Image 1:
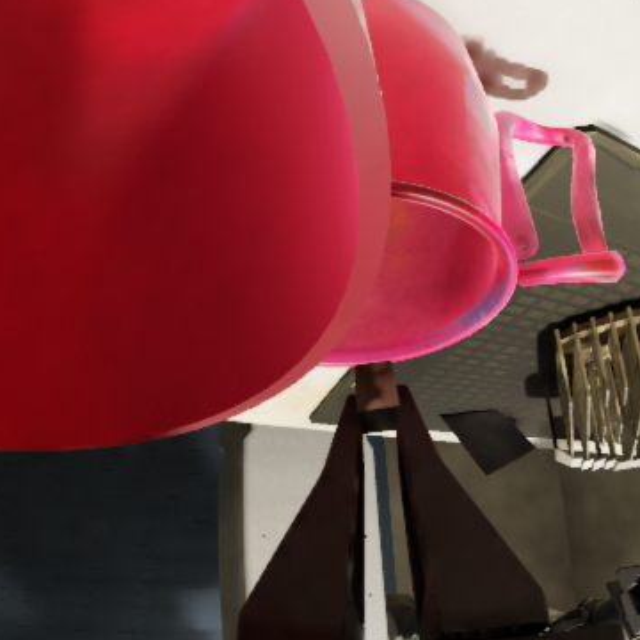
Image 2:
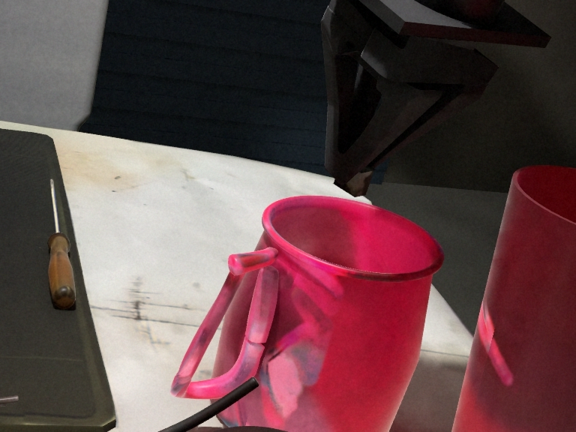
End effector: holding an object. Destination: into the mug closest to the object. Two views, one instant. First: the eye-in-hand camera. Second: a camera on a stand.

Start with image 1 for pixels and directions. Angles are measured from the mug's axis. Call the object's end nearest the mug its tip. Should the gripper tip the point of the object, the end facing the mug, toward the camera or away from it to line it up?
Toward the camera
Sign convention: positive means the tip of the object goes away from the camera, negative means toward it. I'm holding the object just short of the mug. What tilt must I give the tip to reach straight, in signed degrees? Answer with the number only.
-4
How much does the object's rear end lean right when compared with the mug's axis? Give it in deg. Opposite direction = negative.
0
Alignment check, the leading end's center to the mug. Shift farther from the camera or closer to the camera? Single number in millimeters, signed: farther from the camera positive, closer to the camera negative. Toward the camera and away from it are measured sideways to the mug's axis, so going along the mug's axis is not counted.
-5.3
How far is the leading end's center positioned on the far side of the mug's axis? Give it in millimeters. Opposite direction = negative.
+5.3
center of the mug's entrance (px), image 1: [351, 297]
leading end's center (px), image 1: [373, 376]
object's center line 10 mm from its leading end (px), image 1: [375, 409]
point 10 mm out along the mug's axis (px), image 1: [352, 328]
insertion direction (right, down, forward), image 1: [-0.09, -0.94, 0.32]
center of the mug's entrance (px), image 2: [353, 233]
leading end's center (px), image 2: [350, 188]
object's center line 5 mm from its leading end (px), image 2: [353, 179]
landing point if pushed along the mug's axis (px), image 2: [339, 230]
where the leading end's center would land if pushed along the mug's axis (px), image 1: [368, 305]
